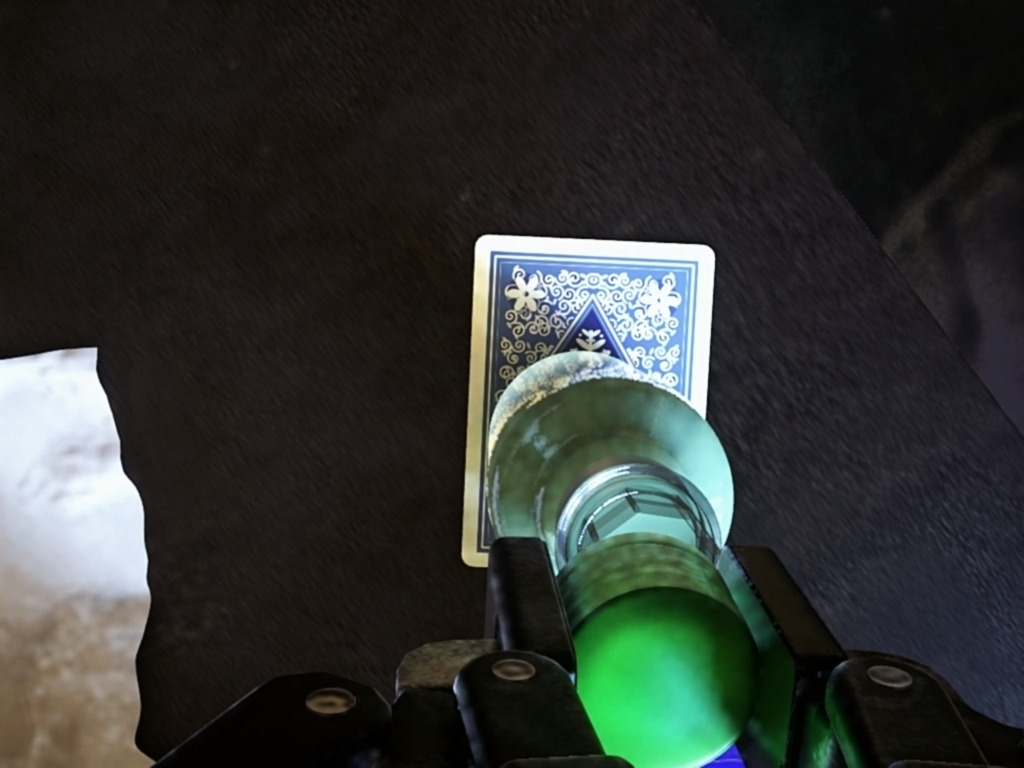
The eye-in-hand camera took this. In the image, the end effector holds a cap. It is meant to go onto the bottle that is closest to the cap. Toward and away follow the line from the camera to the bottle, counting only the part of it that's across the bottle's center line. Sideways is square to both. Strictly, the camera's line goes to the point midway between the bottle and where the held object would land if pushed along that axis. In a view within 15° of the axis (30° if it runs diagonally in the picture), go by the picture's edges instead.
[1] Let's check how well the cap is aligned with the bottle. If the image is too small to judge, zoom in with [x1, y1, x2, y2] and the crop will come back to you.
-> [430, 378, 820, 768]
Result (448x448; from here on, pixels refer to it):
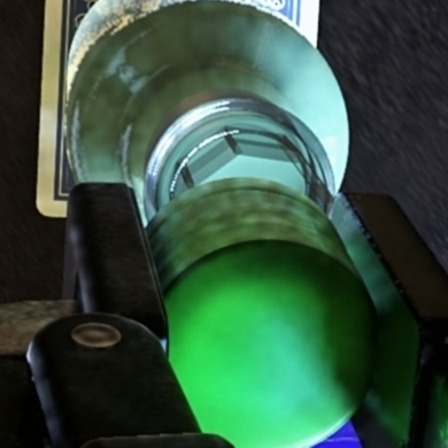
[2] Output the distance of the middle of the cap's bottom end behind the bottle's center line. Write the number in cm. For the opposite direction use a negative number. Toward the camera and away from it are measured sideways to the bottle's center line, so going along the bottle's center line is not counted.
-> 0.26
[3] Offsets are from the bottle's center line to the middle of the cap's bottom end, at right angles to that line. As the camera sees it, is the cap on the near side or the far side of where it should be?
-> the far side
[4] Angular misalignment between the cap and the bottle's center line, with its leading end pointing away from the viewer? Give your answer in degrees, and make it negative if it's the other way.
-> -10
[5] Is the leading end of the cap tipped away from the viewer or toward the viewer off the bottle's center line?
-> Toward
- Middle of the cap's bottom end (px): (236, 279)
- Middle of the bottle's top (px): (256, 225)
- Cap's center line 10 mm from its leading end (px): (250, 319)
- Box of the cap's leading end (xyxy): [126, 175, 346, 379]
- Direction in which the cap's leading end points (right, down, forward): [-0.05, -0.25, 0.97]
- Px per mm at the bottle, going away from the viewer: 8.1
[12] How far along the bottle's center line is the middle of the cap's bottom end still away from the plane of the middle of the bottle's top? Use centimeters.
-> Can't tell exactly from nearly end-on: probably 0.00 to 1.70 cm. A look from the side would help.
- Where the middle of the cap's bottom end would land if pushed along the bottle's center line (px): (229, 261)
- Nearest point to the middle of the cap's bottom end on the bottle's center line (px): (265, 241)
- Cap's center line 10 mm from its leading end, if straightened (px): (247, 303)
